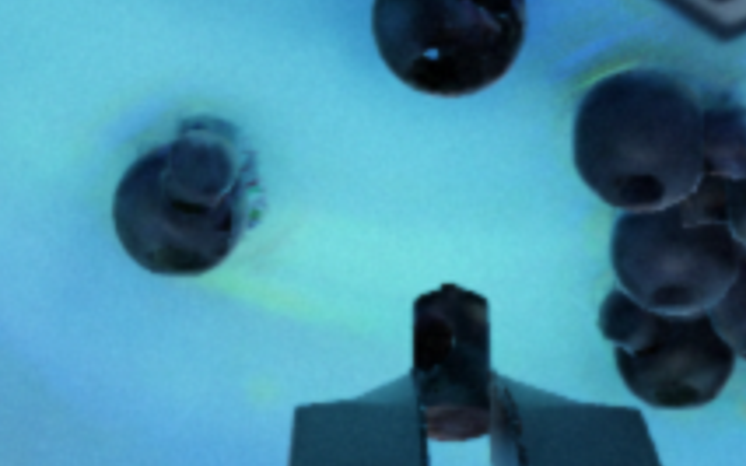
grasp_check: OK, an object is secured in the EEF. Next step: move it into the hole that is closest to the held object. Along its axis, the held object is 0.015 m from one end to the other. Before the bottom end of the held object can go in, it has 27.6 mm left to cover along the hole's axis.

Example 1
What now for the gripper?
It's lined up and straight, so guide it straight in.
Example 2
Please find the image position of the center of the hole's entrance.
(449, 70)
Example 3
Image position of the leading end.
(450, 288)
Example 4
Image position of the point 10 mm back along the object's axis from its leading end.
(452, 375)
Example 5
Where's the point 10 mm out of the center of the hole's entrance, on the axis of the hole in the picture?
(450, 145)
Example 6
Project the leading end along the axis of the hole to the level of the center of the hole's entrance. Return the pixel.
(447, 70)
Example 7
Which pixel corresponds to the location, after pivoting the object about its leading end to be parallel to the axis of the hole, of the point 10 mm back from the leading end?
(451, 374)
